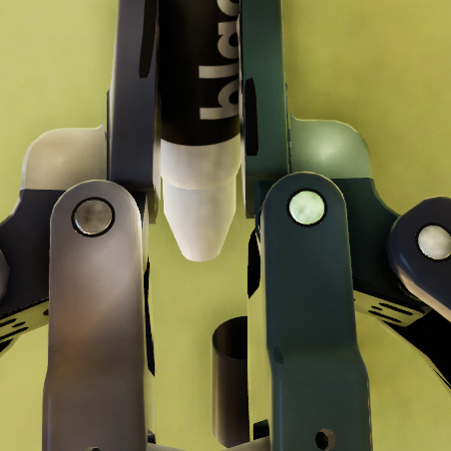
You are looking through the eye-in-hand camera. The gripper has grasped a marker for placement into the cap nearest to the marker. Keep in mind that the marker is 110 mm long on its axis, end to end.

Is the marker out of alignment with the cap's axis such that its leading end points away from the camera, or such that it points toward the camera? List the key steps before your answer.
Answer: If it were straight, the marker would be seen about 59° from end-on
It's seen about 55° from end-on
Its back end leans 59 - 55 = 4° toward the camera, so its leading end points away from the camera
Answer: Away
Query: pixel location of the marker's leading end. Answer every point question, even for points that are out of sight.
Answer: x=201, y=250
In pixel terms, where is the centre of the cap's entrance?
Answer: x=246, y=337
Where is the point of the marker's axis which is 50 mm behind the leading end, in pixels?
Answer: x=195, y=17
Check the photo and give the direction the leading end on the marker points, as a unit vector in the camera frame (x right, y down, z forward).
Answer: [-0.01, 0.91, 0.41]
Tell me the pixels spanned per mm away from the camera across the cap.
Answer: 2.9
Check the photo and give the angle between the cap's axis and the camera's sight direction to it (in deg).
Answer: 52°
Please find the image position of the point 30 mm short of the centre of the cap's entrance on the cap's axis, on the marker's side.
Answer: x=236, y=216
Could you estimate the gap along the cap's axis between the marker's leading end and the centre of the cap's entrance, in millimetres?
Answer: 22.9 mm
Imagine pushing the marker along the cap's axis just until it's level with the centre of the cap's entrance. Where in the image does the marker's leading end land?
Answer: x=209, y=341
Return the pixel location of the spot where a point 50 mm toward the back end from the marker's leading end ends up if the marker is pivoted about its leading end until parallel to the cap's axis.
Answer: x=178, y=13
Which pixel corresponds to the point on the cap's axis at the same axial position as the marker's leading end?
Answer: x=239, y=246
